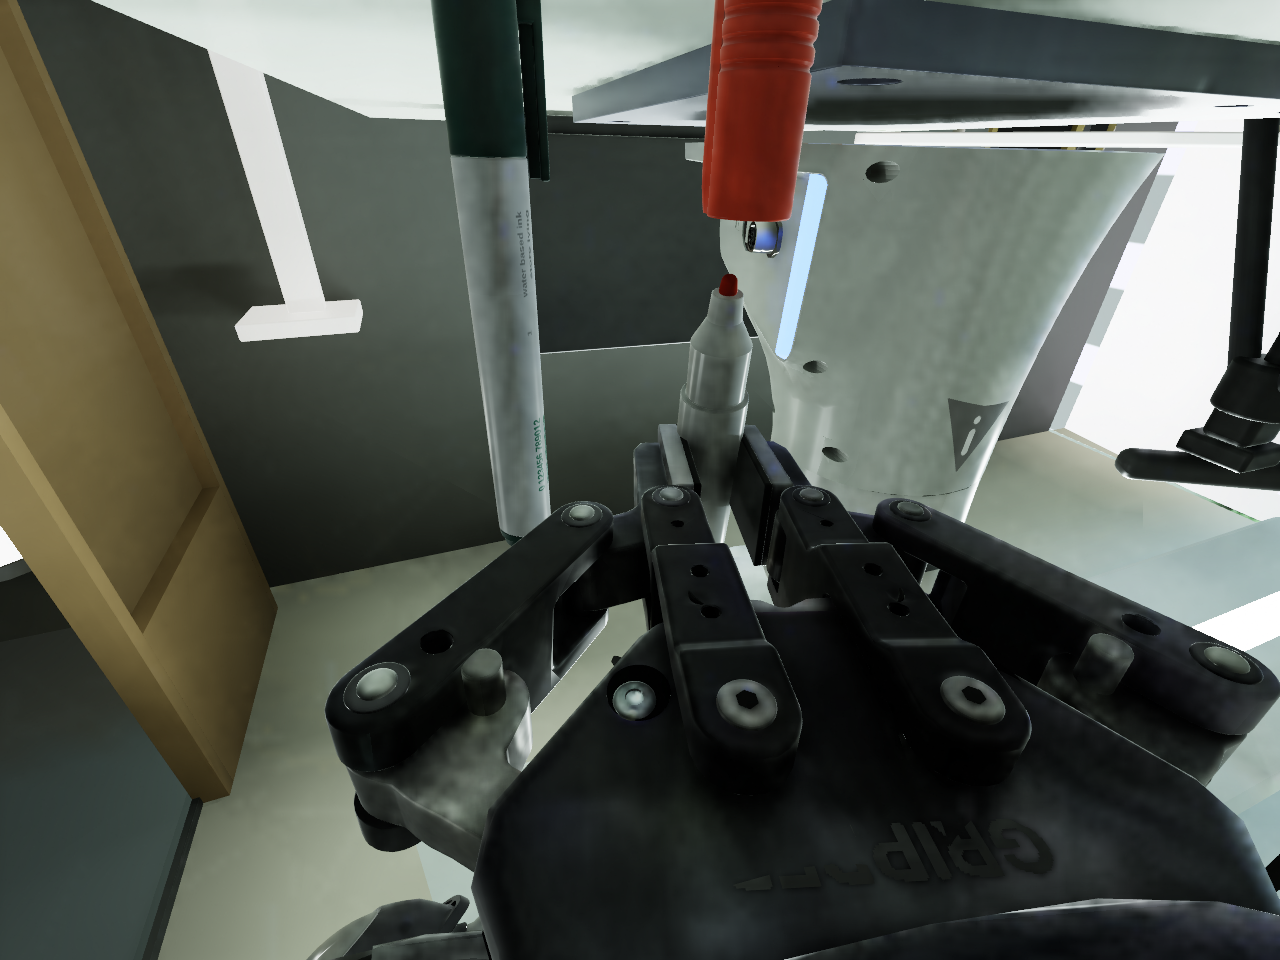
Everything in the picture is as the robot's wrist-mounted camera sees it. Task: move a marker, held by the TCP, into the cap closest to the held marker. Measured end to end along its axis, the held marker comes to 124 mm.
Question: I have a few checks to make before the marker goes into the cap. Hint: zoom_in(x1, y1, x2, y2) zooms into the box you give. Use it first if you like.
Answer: zoom_in(580, 160, 840, 420)
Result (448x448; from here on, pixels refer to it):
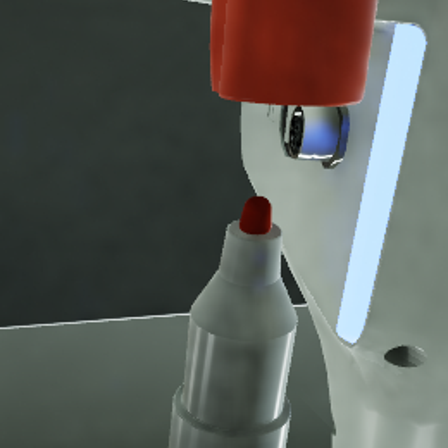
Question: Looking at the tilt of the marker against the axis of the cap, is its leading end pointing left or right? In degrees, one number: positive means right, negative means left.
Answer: 3
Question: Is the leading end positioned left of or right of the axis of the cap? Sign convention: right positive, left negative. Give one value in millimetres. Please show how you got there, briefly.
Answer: Leading end at x=259, y=197, cap at x=289, y=97
Gap along the axis ≈ 11.6 mm
Pushed straight in, it lands at x=267, y=95
Its miss has a component of 21.4 px left
Scale that way ≈ 8.6 px/mm
Offset = 21.4 / 8.6 = 2.5 mm
So: -2.5
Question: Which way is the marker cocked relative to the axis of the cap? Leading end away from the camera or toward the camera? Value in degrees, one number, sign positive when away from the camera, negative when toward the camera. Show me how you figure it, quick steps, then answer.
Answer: Leading end at x=259, y=197
30 mm back along its center line: x=232, y=402
If it were straight, that would be at x=239, y=421
The difference has a component of 14.7 px away from the camera
At about 2.67 px/mm, that's 14.7 / 2.67 = 5.5 mm
Its back end leans asin(5.5 / 30) = 11° that way, so its leading end points toward the camera
So: -11
